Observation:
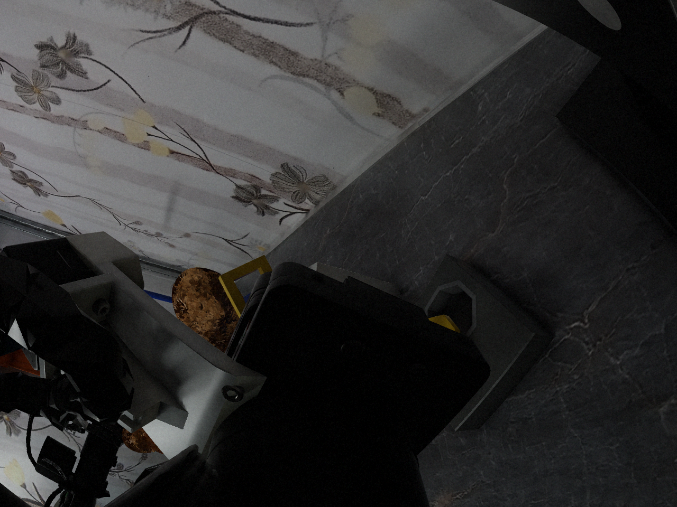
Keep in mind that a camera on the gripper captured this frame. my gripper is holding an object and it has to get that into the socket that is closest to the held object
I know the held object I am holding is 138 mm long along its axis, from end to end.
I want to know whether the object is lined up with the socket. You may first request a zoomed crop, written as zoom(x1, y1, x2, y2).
zoom(350, 250, 560, 460)
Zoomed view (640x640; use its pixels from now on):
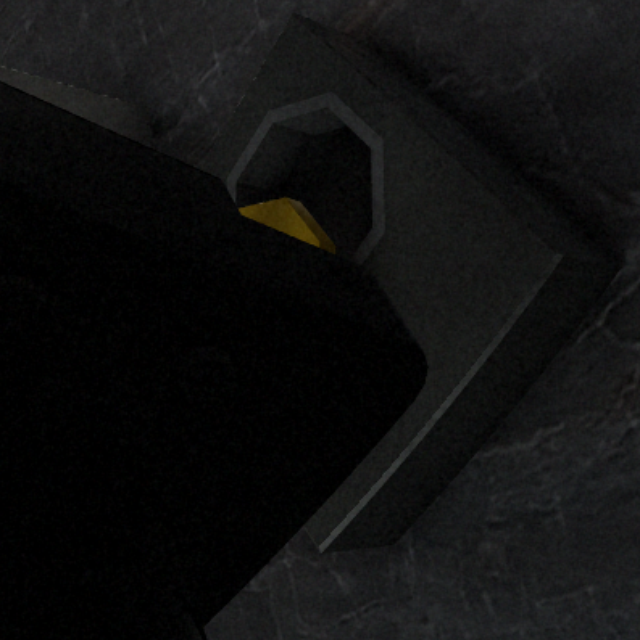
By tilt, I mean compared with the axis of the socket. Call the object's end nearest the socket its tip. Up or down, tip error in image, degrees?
Down 5°
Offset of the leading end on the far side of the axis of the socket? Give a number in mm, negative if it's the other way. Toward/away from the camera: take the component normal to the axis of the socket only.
-1.6
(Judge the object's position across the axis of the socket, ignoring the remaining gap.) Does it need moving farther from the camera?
Yes.
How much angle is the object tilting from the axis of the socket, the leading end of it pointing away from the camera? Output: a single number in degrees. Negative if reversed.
-4
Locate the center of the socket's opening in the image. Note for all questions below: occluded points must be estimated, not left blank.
[300, 203]
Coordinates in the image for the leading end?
[267, 295]
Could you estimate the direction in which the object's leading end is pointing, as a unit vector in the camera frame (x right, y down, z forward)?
[0.86, 0.35, 0.36]
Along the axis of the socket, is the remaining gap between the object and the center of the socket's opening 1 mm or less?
no
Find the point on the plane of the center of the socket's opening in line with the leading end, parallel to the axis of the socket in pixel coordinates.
[286, 297]
